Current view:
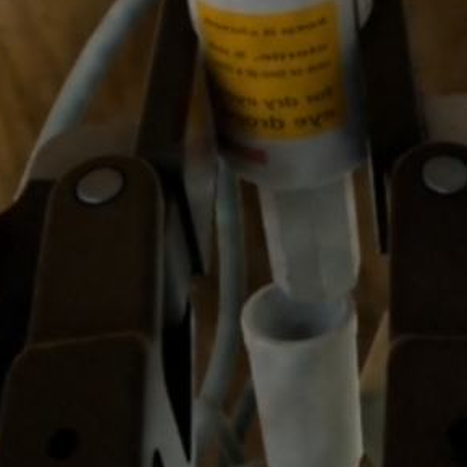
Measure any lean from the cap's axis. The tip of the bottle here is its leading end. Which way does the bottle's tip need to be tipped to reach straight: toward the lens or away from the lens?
Toward the lens, by 15°.
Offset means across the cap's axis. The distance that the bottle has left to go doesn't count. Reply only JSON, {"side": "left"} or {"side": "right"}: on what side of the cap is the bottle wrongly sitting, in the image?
{"side": "right"}
